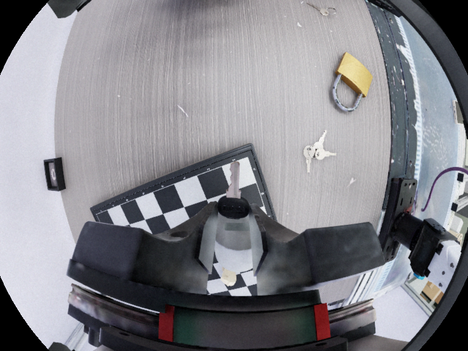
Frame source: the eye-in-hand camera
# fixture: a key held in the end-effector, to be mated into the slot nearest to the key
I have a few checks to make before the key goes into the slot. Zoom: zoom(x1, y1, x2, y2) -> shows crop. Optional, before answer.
zoom(170, 130, 300, 260)
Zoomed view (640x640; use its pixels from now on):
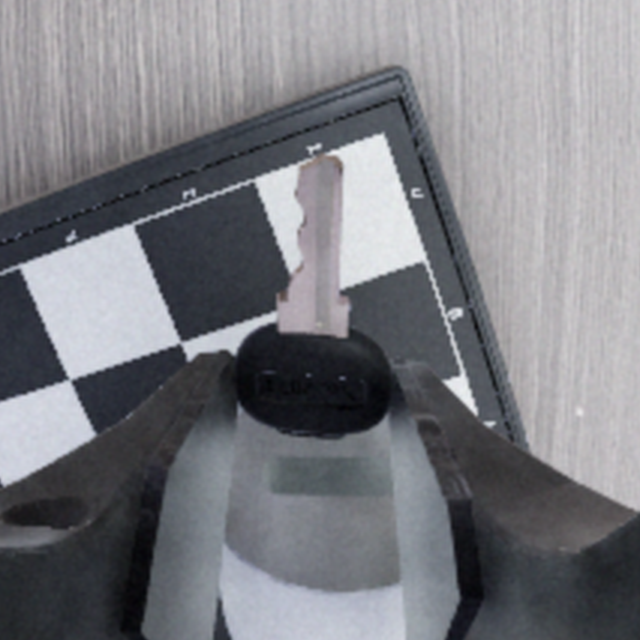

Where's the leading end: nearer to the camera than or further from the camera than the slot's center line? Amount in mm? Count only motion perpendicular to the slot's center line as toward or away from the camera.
0 mm

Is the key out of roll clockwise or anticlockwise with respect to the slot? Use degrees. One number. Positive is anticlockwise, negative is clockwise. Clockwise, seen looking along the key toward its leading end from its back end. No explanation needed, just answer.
-5

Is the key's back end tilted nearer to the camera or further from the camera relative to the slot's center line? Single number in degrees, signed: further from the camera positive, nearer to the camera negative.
-9

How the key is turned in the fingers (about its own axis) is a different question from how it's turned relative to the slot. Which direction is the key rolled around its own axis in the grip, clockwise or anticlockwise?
clockwise
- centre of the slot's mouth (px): [342, 475]
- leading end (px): [312, 426]
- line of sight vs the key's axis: 32 degrees
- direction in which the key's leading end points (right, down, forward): [-0.01, 0.71, 0.70]
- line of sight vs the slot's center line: 38 degrees

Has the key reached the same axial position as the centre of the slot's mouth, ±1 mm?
no
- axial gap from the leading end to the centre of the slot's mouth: 14 mm
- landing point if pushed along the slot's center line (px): [312, 474]
